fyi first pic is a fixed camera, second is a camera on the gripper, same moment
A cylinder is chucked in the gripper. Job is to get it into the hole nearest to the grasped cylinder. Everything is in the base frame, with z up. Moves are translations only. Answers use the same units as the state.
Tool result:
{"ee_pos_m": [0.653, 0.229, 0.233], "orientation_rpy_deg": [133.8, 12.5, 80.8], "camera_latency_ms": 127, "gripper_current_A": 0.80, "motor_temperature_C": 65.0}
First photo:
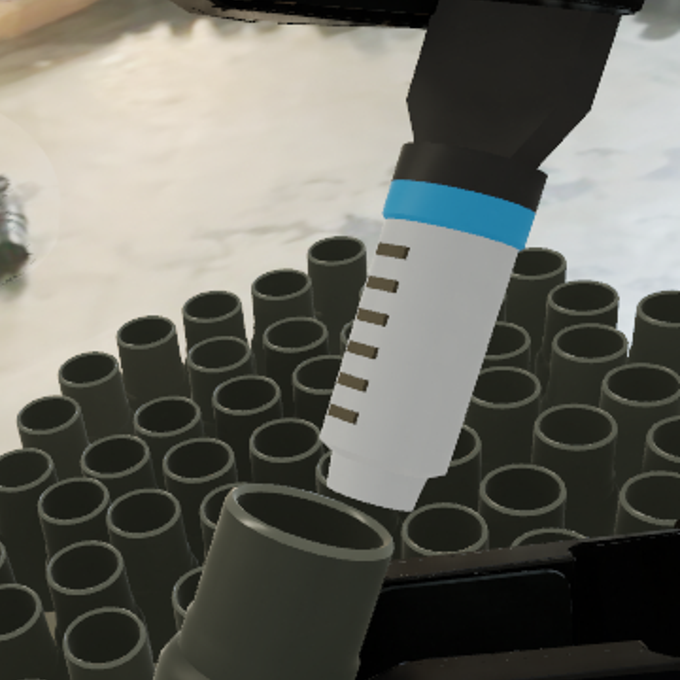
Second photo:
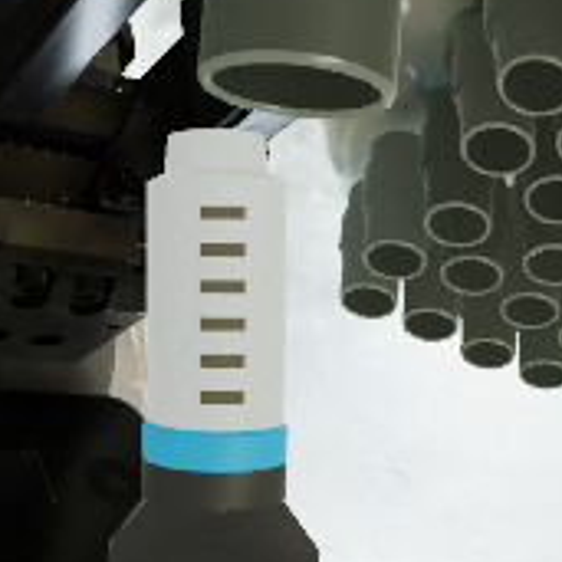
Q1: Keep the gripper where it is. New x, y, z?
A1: [0.653, 0.229, 0.233]
